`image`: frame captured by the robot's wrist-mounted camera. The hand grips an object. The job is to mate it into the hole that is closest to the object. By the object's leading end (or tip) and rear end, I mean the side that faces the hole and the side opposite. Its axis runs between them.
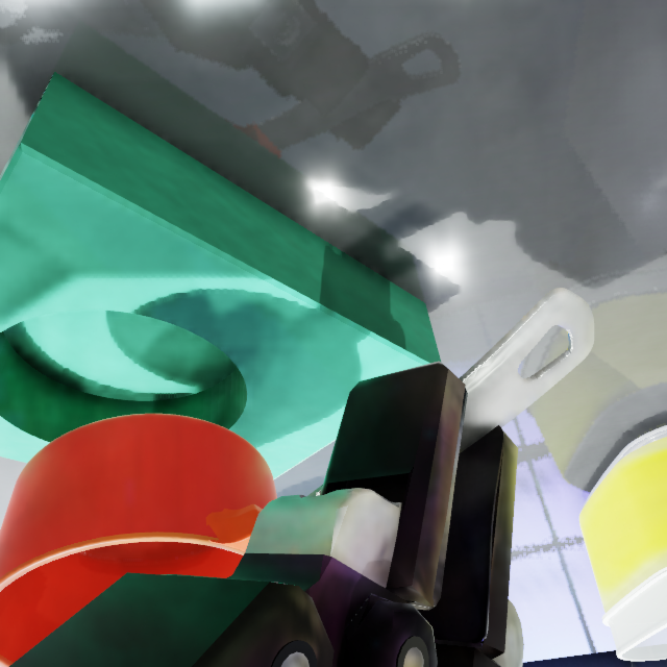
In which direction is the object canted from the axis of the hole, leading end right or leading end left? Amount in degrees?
left, 2°

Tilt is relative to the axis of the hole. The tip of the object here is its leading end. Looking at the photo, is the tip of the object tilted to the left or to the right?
To the left.

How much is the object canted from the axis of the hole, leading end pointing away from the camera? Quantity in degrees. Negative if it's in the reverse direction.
12

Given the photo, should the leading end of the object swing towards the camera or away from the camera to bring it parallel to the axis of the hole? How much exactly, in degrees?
towards, 12°
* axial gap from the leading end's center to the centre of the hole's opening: 22.0 mm
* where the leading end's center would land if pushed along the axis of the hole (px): (161, 416)

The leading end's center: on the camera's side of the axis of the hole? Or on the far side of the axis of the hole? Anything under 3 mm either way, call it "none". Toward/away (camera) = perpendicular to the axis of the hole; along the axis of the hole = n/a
far side

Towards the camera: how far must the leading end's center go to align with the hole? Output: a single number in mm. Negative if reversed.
7.9
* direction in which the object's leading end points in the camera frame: [-0.19, -0.62, 0.76]
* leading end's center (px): (152, 491)
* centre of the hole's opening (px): (119, 395)
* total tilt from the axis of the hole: 12°
